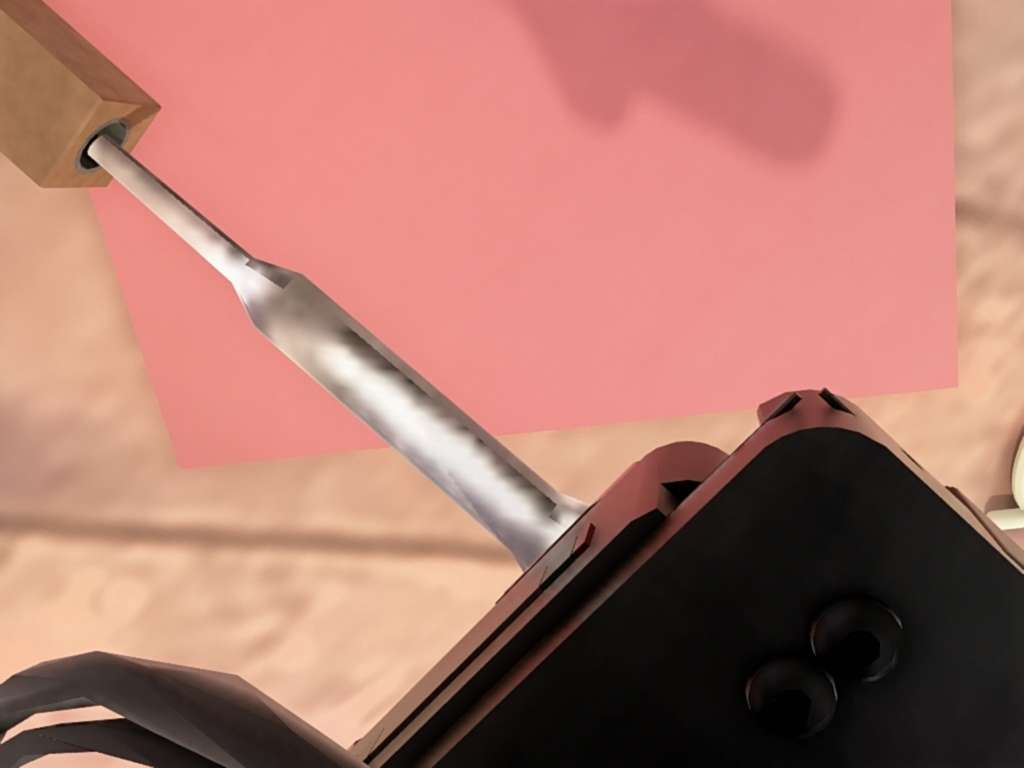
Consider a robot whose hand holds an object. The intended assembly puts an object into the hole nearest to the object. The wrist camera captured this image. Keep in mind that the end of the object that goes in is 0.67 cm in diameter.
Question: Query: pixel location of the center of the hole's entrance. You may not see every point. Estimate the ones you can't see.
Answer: [103, 145]
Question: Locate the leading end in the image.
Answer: [97, 144]
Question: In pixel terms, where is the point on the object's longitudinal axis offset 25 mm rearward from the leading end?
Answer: [227, 256]
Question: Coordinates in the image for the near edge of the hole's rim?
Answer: [92, 136]
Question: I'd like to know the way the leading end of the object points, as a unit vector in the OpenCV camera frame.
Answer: [-0.75, -0.66, -0.11]
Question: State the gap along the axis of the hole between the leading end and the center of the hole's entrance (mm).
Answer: 0 mm
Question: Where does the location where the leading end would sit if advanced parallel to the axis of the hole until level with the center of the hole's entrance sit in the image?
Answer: [95, 142]
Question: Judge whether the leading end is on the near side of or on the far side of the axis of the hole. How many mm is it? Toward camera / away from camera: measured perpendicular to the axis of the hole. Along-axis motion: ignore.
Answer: near side, 3 mm
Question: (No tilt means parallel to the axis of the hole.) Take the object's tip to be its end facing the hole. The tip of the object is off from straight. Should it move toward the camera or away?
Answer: away
